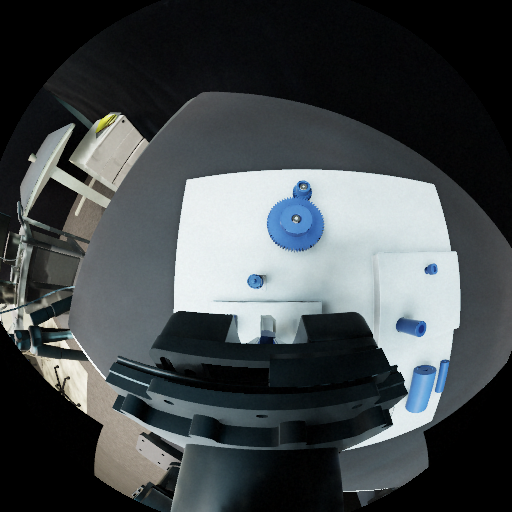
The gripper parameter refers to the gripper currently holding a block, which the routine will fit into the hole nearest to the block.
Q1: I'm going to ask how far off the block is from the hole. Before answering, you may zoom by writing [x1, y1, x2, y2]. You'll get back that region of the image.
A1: [220, 290, 320, 390]
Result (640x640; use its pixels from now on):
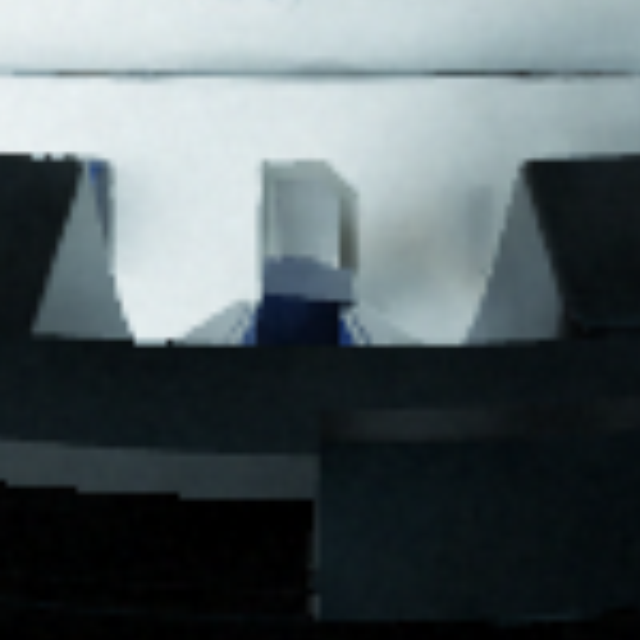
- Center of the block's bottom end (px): [298, 309]
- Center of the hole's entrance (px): [307, 234]
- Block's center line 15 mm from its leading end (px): [298, 342]
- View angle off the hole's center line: 11.3°
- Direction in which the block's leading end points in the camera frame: [0.06, 0.12, 0.99]
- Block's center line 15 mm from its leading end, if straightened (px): [290, 336]
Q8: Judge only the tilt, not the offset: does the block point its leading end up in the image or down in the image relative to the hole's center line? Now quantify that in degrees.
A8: Up, 3.8°
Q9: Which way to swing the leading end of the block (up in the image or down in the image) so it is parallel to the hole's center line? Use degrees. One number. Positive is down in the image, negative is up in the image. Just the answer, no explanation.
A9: 3.8
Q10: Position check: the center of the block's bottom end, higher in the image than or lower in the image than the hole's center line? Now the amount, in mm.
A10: Lower, 9.5 mm
